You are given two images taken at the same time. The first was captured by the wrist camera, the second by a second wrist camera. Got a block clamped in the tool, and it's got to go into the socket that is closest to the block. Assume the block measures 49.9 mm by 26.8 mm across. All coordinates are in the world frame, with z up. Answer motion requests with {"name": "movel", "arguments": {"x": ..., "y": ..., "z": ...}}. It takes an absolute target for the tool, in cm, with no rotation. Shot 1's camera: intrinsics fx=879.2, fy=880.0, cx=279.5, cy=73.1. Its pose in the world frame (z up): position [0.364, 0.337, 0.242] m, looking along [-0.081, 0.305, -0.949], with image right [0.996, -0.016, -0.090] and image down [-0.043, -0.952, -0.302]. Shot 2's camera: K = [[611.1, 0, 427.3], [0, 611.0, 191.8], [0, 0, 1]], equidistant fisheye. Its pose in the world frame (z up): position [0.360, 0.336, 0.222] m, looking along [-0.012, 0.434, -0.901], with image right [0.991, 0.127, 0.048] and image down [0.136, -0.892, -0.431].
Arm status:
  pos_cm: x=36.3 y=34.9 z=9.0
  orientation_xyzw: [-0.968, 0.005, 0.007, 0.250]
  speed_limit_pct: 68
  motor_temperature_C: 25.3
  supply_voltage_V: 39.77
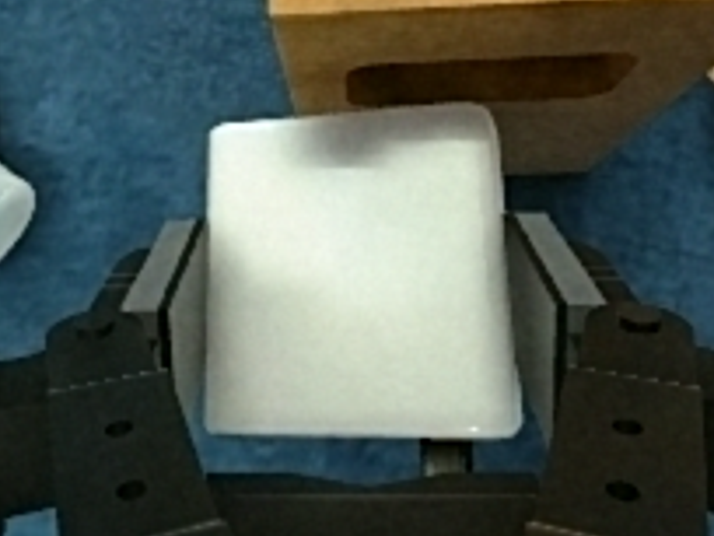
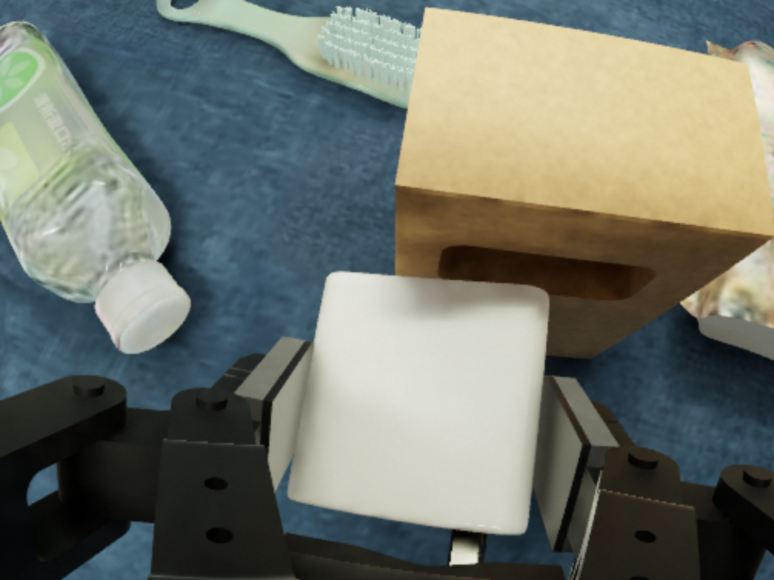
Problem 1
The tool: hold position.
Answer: {"name": "movel", "arguments": {"x": 36.3, "y": 34.9, "z": 9.0}}
